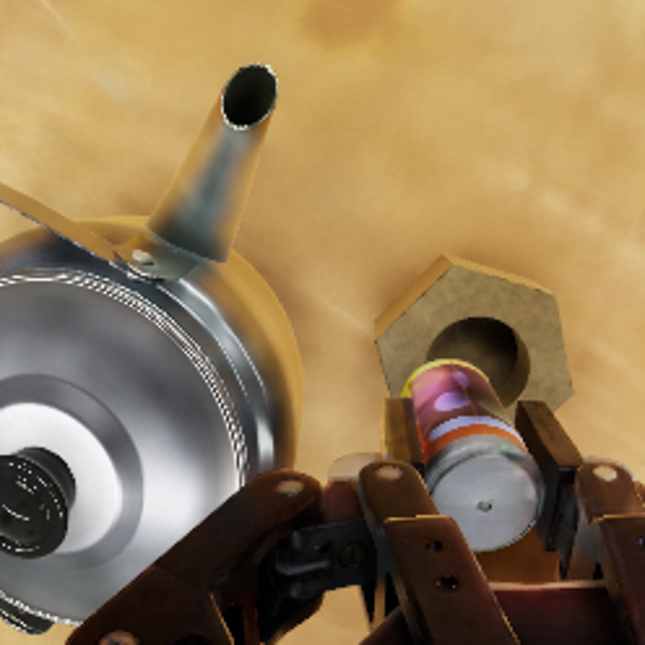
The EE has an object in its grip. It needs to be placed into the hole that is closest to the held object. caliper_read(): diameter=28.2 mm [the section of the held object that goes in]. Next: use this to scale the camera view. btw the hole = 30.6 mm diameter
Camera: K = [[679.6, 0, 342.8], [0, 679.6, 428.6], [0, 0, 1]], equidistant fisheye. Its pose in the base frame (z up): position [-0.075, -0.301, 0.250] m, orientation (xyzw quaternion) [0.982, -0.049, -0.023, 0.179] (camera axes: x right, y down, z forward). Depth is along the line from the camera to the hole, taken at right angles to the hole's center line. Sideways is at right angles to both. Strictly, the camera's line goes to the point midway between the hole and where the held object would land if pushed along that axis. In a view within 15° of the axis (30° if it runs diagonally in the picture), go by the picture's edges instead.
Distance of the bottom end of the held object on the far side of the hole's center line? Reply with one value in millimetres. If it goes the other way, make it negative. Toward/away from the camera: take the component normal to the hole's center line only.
4.5

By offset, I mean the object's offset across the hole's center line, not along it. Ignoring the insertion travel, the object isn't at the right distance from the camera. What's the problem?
It's too far from the camera.

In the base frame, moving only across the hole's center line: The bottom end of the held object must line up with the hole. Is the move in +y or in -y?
+y

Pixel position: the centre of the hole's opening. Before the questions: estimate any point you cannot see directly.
(478, 367)

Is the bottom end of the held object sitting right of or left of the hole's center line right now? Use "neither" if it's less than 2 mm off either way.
left

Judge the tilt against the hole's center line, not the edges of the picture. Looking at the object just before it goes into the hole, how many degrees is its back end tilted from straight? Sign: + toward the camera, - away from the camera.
-5°

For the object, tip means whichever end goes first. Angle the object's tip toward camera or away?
away

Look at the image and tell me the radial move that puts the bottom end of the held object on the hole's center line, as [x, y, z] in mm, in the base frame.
[10.0, 8.7, 0.0]

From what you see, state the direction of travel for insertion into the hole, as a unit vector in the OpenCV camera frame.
[0.03, -0.35, 0.93]

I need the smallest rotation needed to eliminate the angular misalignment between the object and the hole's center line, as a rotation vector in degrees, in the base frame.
[-5, 0, 0]

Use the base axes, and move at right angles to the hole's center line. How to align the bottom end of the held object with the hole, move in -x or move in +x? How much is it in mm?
+x, 10.0 mm

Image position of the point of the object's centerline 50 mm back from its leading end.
(472, 493)

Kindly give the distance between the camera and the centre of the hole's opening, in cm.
19.6 cm

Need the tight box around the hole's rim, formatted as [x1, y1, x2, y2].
[425, 317, 529, 416]

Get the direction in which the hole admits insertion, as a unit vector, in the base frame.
[0.00, 0.00, -1.00]

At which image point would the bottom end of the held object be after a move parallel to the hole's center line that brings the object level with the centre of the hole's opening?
(445, 399)

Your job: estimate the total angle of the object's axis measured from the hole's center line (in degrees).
5 deg
